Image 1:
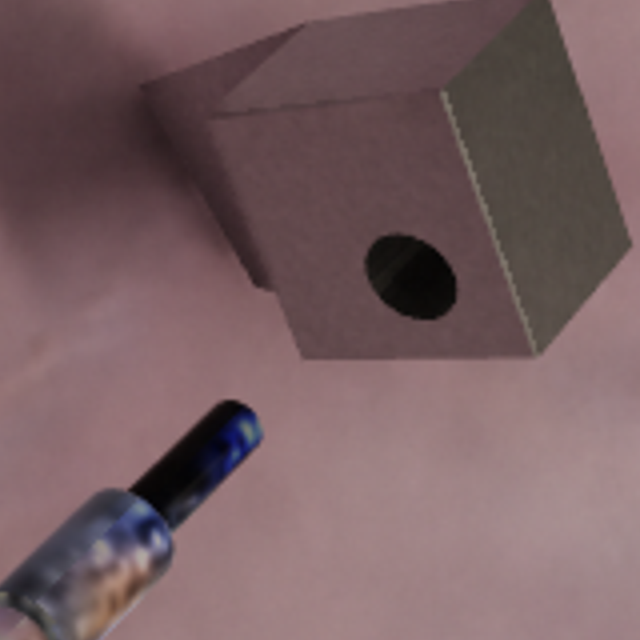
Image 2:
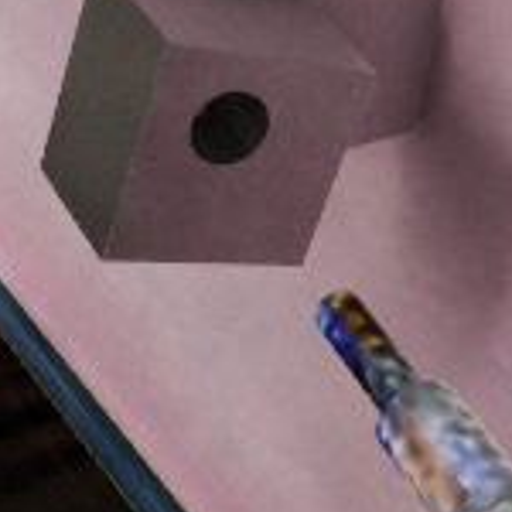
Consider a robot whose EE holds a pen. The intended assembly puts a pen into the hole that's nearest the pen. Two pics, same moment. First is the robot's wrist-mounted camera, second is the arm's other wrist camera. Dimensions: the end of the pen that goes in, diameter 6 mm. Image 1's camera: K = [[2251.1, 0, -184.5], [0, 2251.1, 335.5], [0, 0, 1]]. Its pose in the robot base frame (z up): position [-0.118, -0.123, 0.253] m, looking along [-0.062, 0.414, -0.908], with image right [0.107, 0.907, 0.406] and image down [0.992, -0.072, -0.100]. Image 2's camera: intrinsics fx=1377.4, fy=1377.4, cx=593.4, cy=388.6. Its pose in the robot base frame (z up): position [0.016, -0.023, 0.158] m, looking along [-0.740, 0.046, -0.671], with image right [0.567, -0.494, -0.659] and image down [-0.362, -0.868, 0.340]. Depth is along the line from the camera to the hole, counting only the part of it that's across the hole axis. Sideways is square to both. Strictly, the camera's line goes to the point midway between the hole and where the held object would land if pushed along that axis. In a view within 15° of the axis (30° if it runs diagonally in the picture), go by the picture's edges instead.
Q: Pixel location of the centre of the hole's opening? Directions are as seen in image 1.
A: (410, 277)

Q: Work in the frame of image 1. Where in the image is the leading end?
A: (241, 420)

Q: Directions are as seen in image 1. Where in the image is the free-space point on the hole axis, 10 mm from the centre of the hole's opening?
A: (365, 325)

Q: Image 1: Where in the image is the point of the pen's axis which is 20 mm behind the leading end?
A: (129, 532)

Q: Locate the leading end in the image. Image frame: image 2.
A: (334, 306)

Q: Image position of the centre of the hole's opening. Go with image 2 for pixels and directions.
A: (230, 128)

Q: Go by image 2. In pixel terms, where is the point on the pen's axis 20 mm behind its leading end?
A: (416, 415)

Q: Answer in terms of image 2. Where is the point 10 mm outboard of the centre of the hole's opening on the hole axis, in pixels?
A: (263, 169)

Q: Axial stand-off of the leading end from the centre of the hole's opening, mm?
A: 34 mm

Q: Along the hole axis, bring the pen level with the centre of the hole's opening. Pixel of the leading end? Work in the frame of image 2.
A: (214, 153)

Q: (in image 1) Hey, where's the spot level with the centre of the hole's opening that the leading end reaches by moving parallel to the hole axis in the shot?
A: (407, 245)

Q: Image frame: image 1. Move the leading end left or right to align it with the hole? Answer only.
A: right

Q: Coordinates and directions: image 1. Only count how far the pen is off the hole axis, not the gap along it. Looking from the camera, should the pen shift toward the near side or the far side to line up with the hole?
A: Far side

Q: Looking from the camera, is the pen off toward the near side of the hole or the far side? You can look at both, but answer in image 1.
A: Near side

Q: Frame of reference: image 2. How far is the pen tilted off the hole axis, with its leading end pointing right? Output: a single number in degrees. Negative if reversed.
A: 1.0

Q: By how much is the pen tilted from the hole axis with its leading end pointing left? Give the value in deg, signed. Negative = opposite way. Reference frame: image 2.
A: -1.0

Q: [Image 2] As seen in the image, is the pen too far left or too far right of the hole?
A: Too far left

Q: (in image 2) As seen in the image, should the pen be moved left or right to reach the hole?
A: Right
